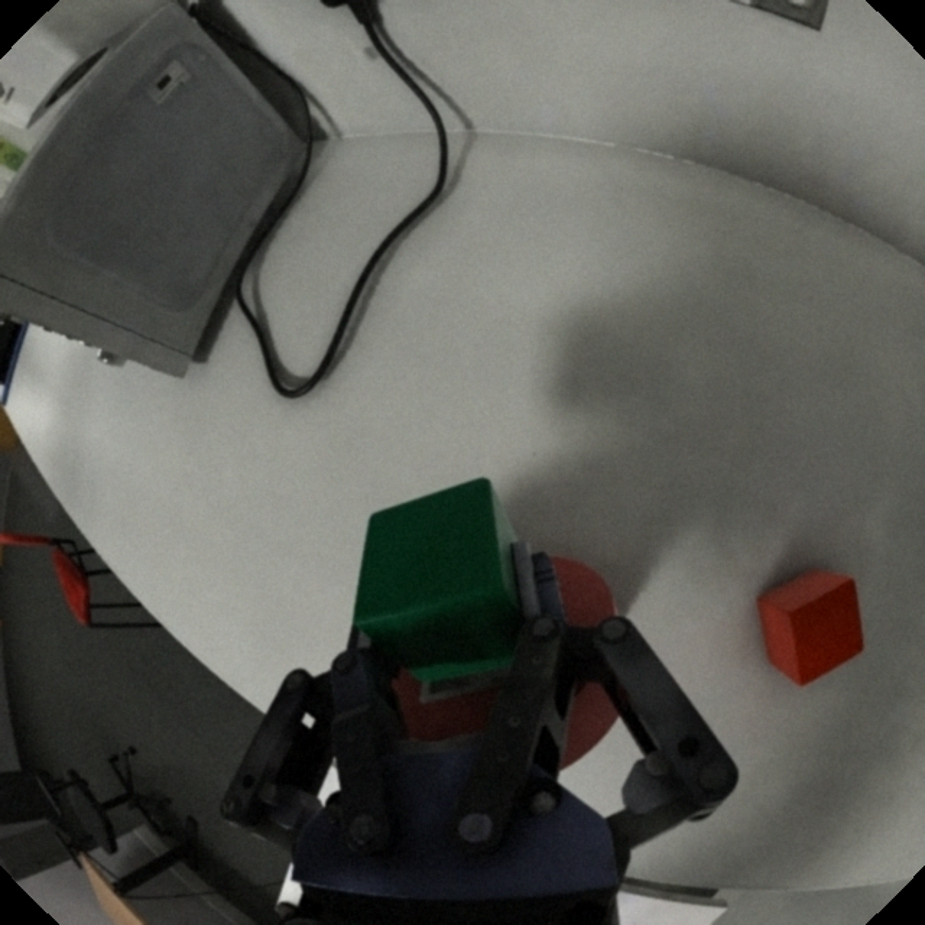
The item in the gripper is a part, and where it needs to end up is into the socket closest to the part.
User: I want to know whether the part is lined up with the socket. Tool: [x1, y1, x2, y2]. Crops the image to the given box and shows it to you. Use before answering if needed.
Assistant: [350, 480, 660, 790]
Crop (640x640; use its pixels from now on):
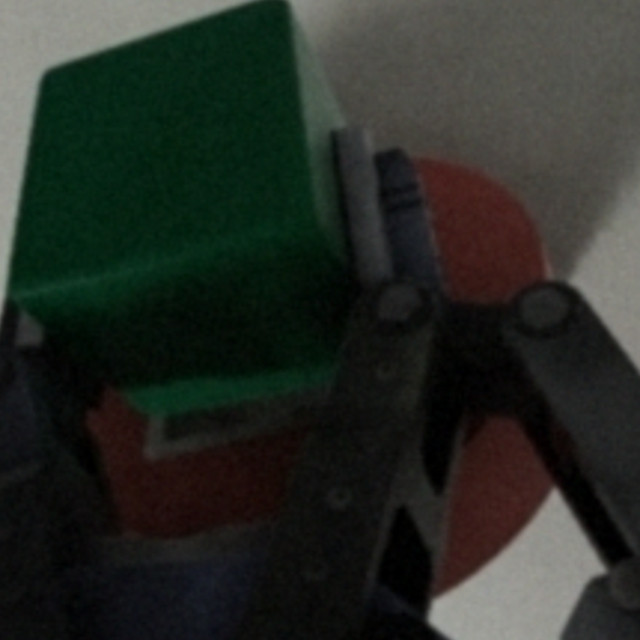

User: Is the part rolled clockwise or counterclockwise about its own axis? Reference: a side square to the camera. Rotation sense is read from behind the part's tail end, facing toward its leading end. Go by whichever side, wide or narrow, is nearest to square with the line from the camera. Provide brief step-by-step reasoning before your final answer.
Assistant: Across its leading end, its midline runs from (149, 311) to (380, 255)
Square to the camera, that would run from (160, 355) to (359, 214)
So it's rolled about 27° clockwise
Answer: Clockwise

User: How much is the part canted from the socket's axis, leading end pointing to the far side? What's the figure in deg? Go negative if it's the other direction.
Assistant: 18

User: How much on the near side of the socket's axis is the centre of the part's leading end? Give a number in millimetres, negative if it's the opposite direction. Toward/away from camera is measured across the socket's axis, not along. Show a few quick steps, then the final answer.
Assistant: Leading end at (261, 286), socket at (281, 323)
Gap along the axis ≈ 13.8 mm
Pushed straight in, it lands at (289, 331)
Its miss has a component of 11.3 px to the near side
Scale that way ≈ 2.97 px/mm
Offset = 11.3 / 2.97 = 3.8 mm
Answer: 3.8

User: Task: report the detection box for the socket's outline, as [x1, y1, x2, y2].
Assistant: [161, 212, 406, 443]

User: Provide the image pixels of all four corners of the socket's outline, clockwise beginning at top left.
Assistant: (187, 279), (383, 212), (406, 376), (161, 443)

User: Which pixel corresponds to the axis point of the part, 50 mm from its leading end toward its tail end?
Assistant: (151, 133)

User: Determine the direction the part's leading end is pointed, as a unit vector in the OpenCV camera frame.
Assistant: [0.37, 0.74, 0.57]

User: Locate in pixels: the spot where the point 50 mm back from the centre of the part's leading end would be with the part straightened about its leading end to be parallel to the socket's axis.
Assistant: (139, 85)
